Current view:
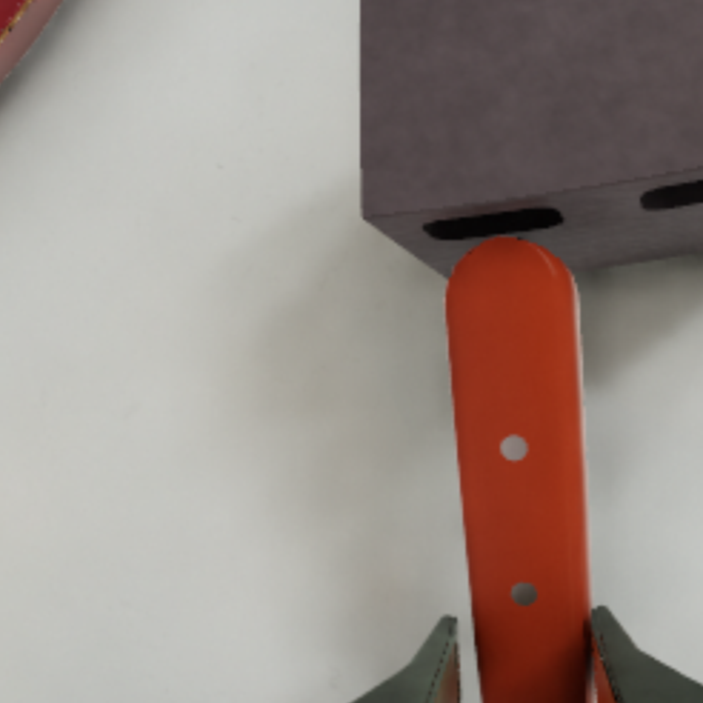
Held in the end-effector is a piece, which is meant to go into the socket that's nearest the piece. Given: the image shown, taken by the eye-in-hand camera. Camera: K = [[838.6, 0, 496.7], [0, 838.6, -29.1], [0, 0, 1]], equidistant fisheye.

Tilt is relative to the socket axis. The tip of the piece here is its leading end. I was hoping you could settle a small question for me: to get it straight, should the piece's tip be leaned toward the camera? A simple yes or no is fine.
No
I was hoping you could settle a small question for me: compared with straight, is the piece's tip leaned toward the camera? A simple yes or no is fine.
Yes
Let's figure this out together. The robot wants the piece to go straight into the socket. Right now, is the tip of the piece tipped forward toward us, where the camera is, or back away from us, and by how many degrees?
Forward toward us, 6 degrees.
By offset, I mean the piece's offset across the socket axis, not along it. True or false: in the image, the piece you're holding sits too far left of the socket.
False
